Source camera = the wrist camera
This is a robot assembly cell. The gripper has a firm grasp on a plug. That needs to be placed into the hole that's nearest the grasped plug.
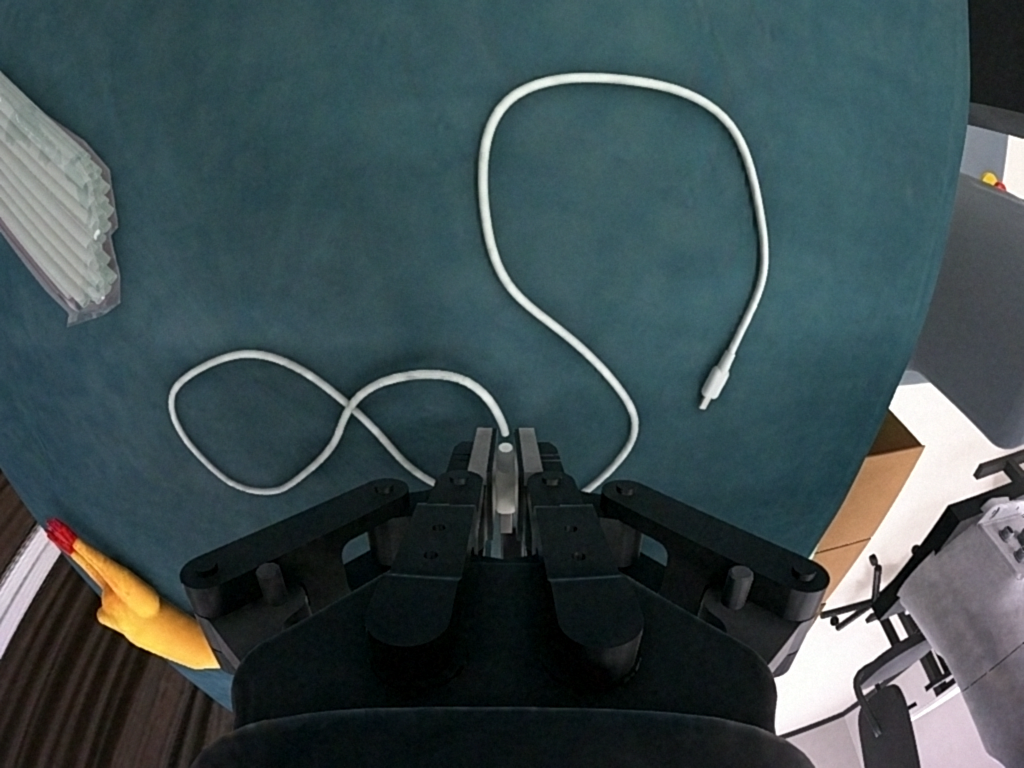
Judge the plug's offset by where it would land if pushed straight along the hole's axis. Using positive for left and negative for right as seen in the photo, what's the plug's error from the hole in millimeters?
+2.5 mm

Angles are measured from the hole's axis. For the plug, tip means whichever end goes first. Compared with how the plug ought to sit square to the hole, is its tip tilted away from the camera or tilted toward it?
Away from the camera

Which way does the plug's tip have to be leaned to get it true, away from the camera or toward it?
Toward
